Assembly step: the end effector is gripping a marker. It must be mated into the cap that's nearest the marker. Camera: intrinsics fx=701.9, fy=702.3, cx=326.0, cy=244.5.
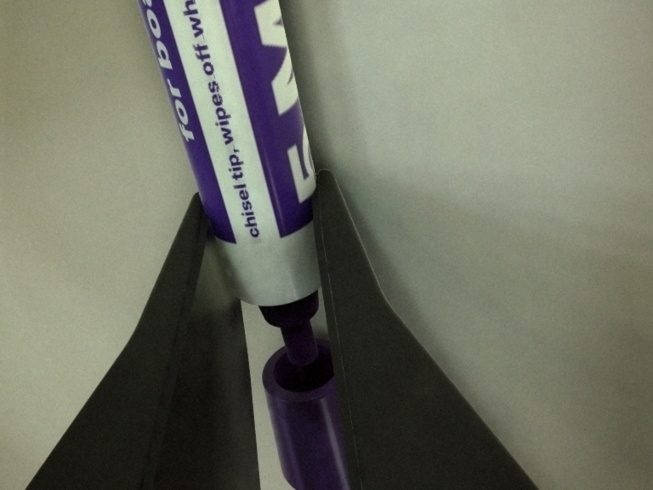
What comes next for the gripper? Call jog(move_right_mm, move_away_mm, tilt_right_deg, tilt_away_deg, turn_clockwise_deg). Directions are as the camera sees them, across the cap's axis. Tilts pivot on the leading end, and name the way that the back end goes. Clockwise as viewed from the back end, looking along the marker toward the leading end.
jog(-0.2, 0.0, 0, -1, 0)
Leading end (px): (305, 364)
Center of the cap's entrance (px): (305, 367)
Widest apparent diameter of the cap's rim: 66 px
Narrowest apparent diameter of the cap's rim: 45 px
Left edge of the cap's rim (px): (273, 376)
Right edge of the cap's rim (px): (337, 358)
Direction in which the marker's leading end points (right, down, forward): [0.18, 0.82, 0.54]
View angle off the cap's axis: 47 degrees
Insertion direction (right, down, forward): [0.18, 0.81, 0.55]
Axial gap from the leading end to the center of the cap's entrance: 1 mm
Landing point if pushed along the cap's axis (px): (306, 366)
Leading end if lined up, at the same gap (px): (304, 364)
